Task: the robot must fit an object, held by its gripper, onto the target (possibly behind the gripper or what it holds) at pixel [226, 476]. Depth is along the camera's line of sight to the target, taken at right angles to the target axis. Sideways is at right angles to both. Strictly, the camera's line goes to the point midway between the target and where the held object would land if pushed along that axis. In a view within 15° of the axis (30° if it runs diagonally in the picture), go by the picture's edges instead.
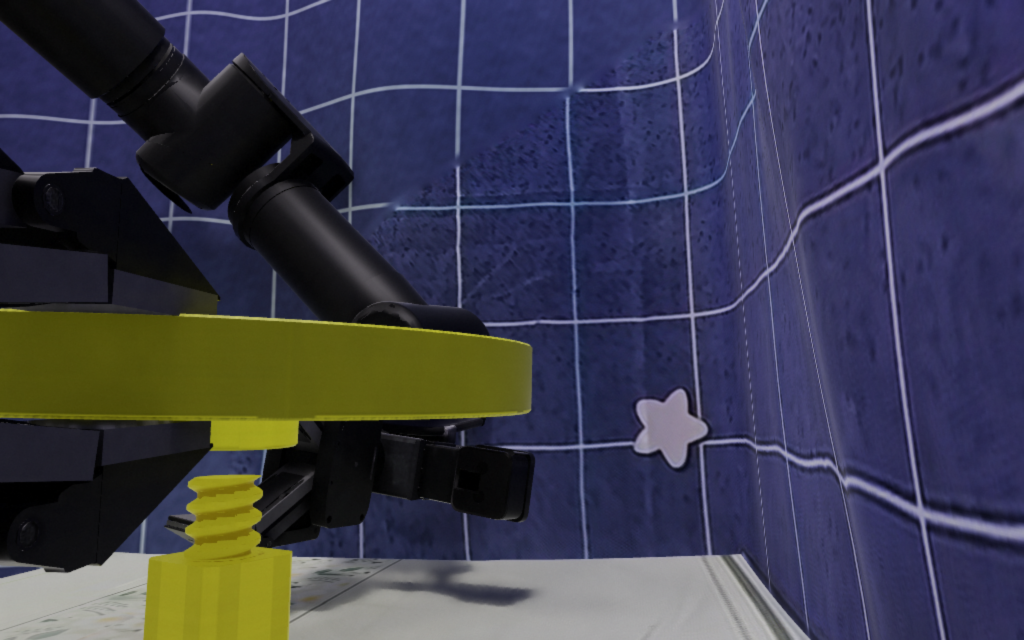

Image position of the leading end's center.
(231, 445)

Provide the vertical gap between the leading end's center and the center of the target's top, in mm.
9.6 mm

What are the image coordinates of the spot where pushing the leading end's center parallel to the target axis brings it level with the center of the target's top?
(229, 475)

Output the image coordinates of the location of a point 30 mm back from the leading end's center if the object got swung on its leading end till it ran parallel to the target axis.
(235, 352)

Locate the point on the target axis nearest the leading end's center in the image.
(228, 445)

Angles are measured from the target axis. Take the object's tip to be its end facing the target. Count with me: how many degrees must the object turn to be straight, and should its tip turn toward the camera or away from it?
4 degrees, toward the camera.

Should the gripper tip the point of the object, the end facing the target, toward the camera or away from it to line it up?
Toward the camera

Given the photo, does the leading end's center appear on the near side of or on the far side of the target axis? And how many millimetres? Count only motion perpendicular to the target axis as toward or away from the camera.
Can't tell exactly from this view: probably between 4.0 mm to the near side and 18.0 mm to the far side. I'd look again from closer, or from another side.
